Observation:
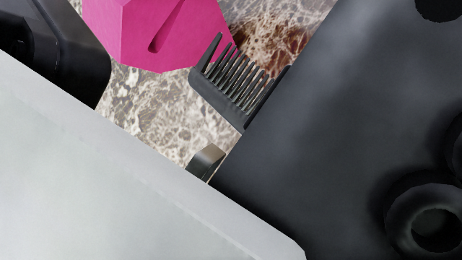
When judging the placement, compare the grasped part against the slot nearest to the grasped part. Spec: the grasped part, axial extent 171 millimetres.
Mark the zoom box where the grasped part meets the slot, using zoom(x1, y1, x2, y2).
zoom(70, 0, 260, 190)
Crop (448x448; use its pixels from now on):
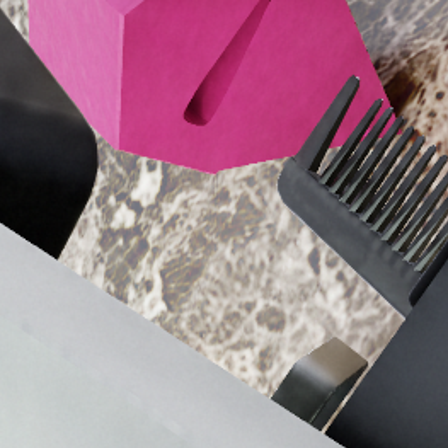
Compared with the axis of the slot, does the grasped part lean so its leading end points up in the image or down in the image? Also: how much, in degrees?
0°
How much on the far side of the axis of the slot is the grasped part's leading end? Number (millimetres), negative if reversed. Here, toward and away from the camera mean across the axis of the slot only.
-4.5
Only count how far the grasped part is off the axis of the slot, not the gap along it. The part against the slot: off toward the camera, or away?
toward the camera
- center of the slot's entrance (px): (229, 60)
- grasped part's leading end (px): (313, 133)
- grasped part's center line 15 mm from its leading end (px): (370, 182)
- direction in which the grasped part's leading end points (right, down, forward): [-0.66, -0.63, 0.41]
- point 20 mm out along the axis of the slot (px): (294, 115)
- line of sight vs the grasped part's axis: 56°
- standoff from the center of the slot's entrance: 28.9 mm
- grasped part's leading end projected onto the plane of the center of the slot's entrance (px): (216, 50)
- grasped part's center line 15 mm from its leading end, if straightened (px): (369, 181)
